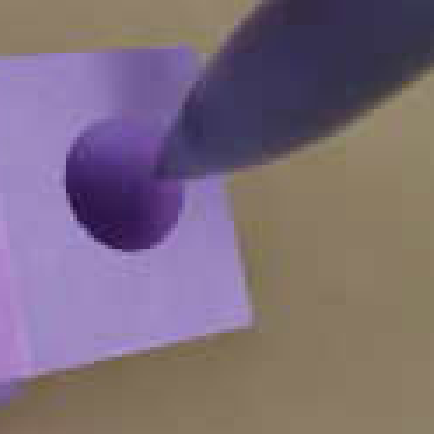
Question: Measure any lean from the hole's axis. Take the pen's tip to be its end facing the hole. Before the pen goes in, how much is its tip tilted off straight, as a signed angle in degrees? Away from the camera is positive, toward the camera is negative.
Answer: +5°
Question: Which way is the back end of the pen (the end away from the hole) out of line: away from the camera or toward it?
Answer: Toward it
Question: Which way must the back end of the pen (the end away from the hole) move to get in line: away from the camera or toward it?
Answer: Away from the camera
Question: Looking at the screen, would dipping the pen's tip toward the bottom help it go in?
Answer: No
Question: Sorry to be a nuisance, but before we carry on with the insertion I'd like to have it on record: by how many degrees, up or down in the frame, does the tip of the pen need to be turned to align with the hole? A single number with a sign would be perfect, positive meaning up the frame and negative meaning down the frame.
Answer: +8°
